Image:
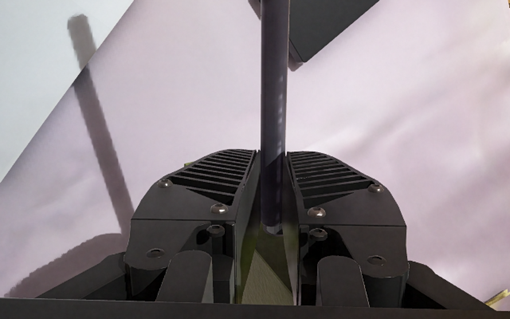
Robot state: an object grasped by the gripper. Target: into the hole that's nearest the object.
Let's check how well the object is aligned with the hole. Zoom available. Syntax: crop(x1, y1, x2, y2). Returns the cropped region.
crop(180, 130, 340, 290)
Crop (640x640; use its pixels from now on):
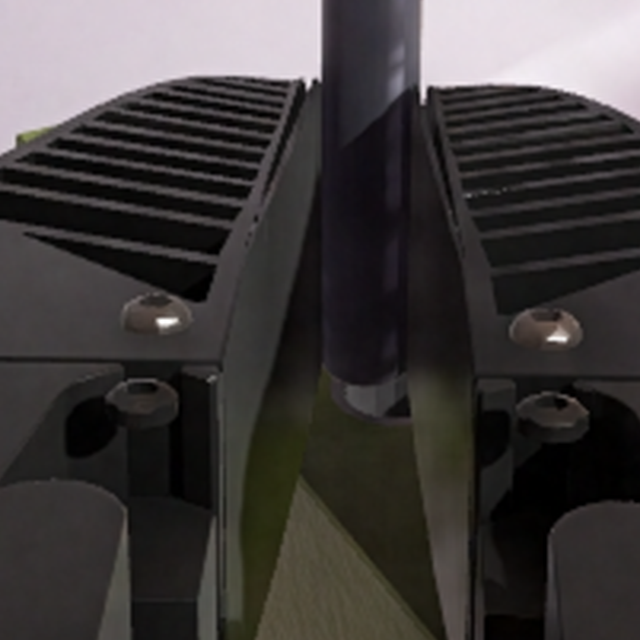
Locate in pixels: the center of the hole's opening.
(393, 387)
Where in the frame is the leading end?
(365, 366)
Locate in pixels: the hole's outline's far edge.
(393, 358)
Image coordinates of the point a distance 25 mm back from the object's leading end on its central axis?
(370, 107)
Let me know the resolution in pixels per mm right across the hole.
11.2
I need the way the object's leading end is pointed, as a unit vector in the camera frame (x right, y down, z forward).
[0.00, 0.89, 0.45]
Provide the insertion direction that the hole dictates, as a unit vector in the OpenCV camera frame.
[0.01, 0.89, 0.46]
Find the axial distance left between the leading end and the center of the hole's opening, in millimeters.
5.0 mm
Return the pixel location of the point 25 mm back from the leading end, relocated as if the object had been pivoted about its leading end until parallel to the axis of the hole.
(368, 108)
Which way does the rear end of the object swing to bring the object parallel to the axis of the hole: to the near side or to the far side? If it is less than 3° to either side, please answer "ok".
ok
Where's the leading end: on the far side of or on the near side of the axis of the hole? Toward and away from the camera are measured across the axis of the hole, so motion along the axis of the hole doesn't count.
Near side
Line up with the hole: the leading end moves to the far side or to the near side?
Far side
